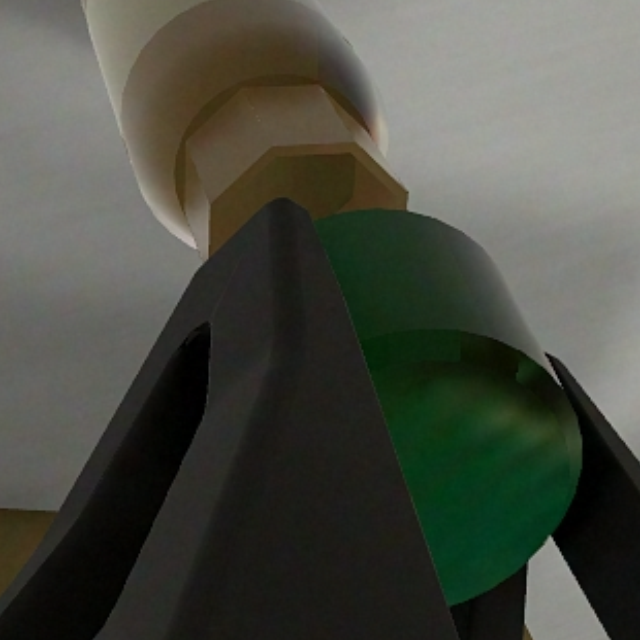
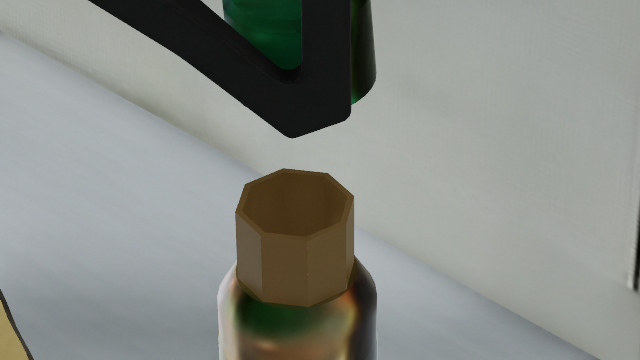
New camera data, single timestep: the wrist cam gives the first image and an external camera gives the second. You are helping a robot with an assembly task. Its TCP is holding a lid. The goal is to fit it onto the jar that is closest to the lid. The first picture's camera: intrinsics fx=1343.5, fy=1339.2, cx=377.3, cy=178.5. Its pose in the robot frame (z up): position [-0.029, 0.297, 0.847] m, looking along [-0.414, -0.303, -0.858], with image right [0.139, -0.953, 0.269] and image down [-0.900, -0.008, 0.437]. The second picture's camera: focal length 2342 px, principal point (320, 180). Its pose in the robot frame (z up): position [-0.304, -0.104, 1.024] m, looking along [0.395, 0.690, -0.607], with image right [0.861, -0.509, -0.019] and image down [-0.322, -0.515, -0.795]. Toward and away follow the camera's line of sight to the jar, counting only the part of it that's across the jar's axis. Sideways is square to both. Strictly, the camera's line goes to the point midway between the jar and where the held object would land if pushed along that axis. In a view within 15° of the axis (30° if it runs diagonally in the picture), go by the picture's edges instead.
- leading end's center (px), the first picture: (368, 345)
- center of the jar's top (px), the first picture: (308, 237)
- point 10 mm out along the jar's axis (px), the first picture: (328, 277)
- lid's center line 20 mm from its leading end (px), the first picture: (408, 470)
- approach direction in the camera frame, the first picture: [-0.27, -0.44, 0.86]
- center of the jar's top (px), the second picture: (294, 203)
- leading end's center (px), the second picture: (304, 78)
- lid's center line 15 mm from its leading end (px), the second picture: (298, 18)
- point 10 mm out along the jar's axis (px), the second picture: (293, 167)
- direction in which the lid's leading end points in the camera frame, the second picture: [0.08, 0.83, 0.55]
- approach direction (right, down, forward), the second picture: [0.02, 0.79, 0.61]
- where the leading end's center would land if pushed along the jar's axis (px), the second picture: (307, 193)
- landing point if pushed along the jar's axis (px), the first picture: (300, 206)
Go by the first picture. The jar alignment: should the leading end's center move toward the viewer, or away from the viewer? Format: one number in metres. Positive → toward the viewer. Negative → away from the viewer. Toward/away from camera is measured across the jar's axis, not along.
-0.0045
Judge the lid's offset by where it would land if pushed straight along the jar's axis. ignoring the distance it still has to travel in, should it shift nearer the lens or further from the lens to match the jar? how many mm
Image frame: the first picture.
further from the lens, 4.5 mm
